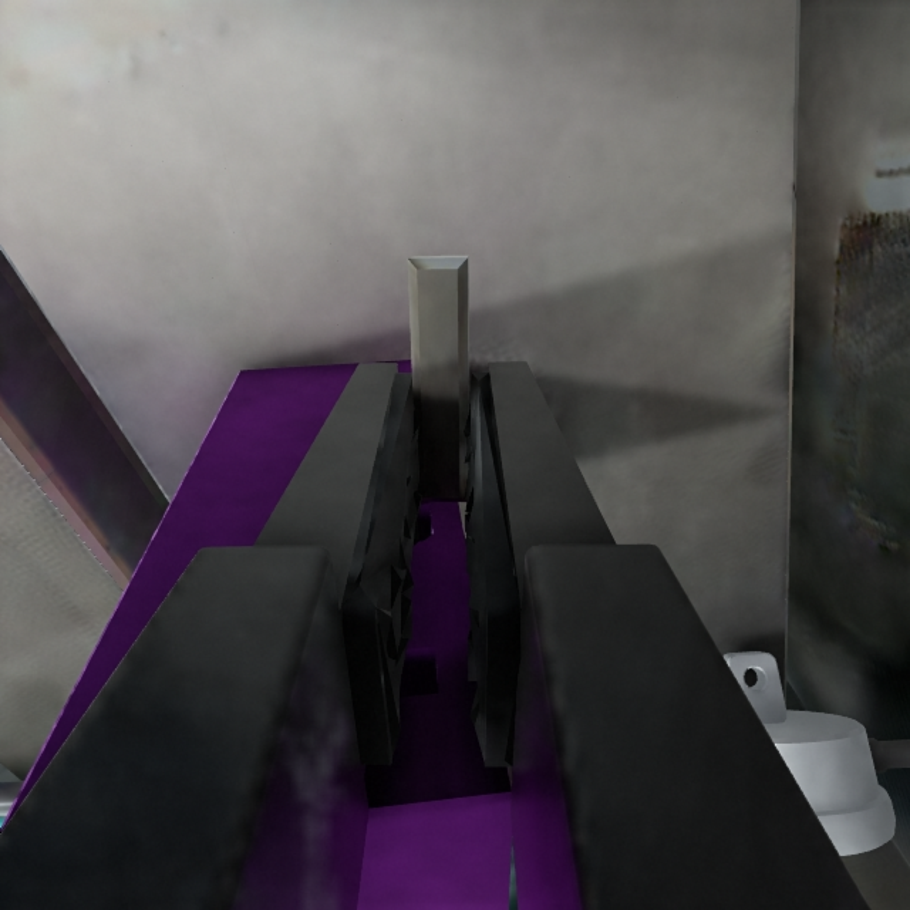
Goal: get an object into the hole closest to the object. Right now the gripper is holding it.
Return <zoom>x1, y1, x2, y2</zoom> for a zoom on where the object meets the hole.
<zoom>190, 150, 740, 700</zoom>
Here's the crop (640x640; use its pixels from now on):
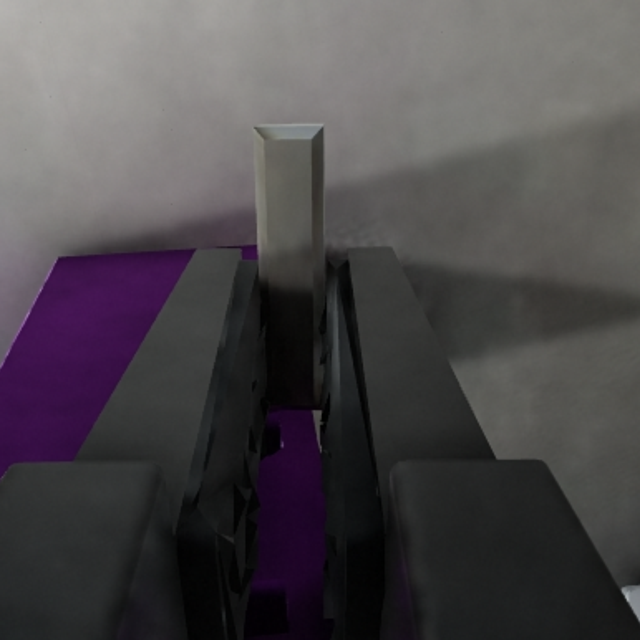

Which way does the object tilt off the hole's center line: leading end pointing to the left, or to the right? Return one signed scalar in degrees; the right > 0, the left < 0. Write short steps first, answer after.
Leading end at (295, 401)
20 mm back along its center line: (291, 202)
If it were straight, that would be at (287, 212)
The difference has a component of 5.8 px to the right
At about 11.24 px/mm, that's 5.8 / 11.24 = 0.5 mm
Its rear end leans asin(0.5 / 20) = 1° that way, so its leading end points to the left
Answer: -1

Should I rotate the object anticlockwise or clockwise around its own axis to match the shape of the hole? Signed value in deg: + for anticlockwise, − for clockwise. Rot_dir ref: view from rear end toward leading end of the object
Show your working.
Across its leading end, its midline runs from (266, 401) to (325, 402)
Matched to the hole, that would run from (266, 403) to (325, 400)
So it's rolled about 8° clockwise
Answer: 8

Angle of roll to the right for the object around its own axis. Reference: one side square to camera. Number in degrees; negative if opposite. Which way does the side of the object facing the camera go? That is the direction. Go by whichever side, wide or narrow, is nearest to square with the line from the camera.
-4

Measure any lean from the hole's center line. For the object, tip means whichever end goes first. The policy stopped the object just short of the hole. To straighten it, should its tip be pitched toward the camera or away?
Its tip should be pitched away from the camera.

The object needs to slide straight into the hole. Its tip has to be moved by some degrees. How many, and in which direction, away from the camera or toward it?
10 degrees, away from the camera.

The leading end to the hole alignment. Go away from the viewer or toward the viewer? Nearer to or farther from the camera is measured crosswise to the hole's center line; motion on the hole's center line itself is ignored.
away

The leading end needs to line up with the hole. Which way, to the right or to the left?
left

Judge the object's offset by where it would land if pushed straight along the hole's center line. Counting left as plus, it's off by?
-5.4 mm
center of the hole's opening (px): (246, 435)
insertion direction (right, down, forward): [0.02, 0.86, 0.52]
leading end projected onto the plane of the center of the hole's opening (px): (298, 455)
